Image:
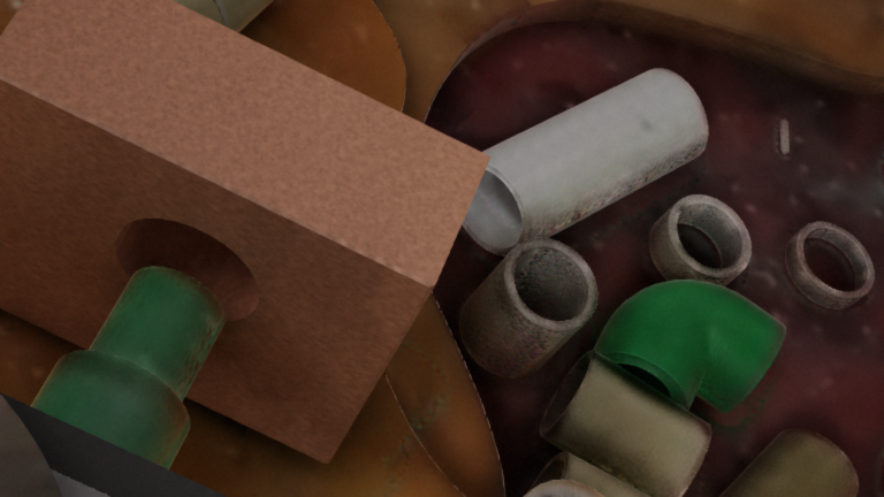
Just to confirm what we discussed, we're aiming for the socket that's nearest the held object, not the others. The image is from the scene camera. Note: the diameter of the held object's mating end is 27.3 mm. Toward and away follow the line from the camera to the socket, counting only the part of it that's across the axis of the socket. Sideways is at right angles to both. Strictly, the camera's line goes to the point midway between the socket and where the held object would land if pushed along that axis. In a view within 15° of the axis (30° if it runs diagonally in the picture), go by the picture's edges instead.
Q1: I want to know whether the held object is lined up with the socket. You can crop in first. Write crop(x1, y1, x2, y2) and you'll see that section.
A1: crop(0, 110, 360, 470)
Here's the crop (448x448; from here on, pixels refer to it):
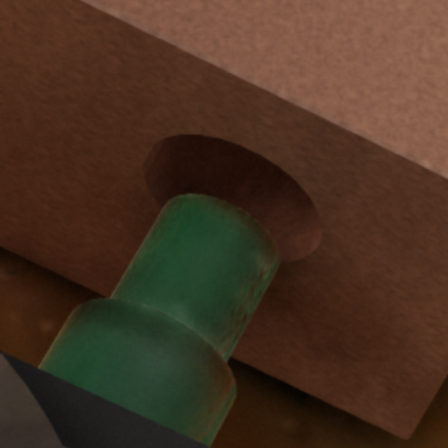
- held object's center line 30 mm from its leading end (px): (137, 388)
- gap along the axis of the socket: 3.1 mm
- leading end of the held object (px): (222, 234)
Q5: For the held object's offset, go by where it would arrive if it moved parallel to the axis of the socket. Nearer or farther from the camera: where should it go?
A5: nearer
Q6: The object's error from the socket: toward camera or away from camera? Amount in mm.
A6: Away from camera, 5.1 mm.
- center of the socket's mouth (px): (232, 200)
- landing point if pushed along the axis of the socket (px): (231, 219)
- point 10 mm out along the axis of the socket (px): (205, 249)
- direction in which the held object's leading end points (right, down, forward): [0.34, -0.74, 0.59]
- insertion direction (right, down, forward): [0.32, -0.74, 0.59]
